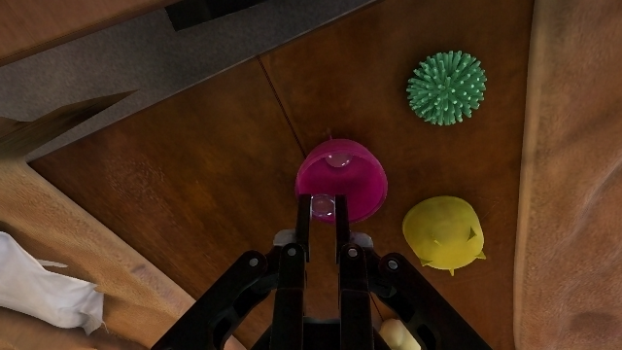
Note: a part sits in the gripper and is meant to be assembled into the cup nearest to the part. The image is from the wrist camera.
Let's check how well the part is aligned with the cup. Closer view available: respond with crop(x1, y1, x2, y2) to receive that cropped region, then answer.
crop(180, 100, 420, 340)
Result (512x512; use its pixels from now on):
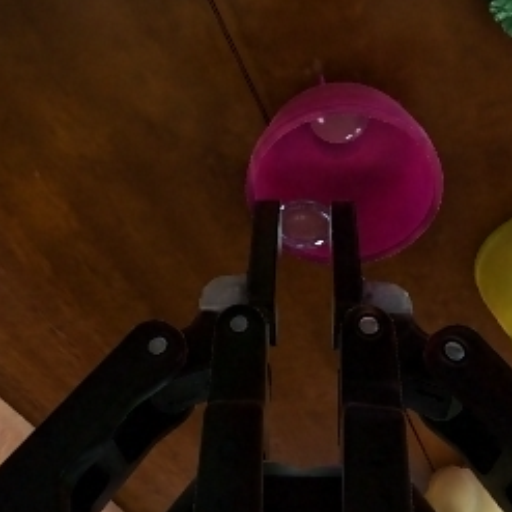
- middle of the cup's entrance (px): (343,194)
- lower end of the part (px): (303,217)
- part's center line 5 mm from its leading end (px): (303,229)
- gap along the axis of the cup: 2.1 mm
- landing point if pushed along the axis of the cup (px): (303,213)
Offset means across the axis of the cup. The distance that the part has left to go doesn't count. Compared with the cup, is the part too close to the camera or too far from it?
Too far
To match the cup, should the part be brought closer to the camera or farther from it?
Closer
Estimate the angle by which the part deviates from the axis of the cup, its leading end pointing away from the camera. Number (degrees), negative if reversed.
-5
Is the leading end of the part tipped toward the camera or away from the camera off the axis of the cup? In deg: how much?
toward, 5°
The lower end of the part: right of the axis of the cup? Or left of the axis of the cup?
left
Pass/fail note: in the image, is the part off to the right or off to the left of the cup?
Off to the left
